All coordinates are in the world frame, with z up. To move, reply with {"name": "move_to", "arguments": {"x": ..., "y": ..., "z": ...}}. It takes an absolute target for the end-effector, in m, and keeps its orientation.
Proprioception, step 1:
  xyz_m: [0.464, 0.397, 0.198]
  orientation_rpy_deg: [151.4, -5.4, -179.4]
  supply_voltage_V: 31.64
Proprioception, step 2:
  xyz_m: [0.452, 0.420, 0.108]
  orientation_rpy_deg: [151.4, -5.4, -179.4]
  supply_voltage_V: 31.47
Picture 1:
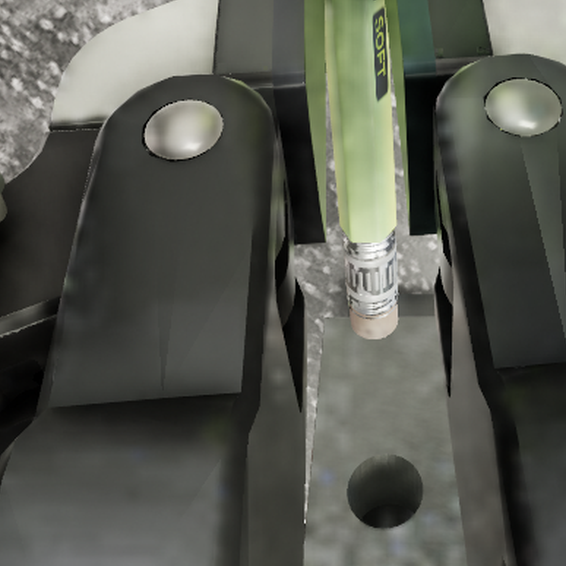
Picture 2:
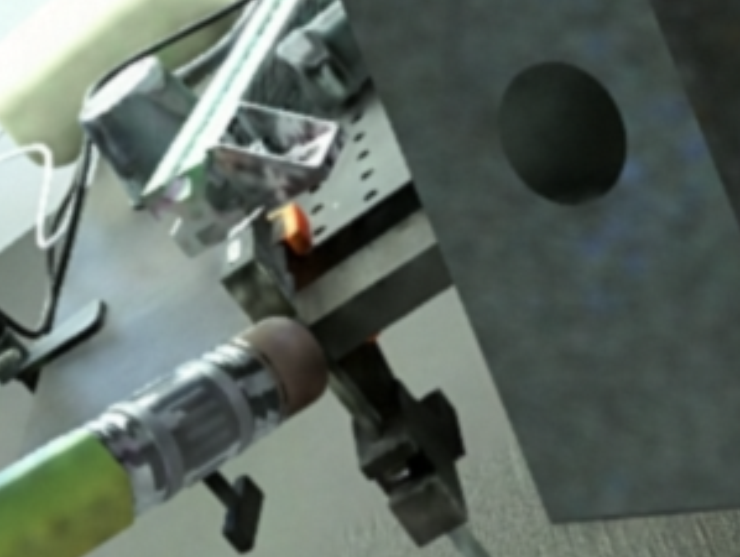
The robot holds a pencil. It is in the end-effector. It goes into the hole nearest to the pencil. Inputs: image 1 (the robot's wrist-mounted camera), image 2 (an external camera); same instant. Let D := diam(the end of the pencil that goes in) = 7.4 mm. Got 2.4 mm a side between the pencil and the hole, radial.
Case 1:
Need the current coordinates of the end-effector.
[0.452, 0.420, 0.108]
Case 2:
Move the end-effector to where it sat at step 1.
{"name": "move_to", "arguments": {"x": 0.464, "y": 0.397, "z": 0.198}}
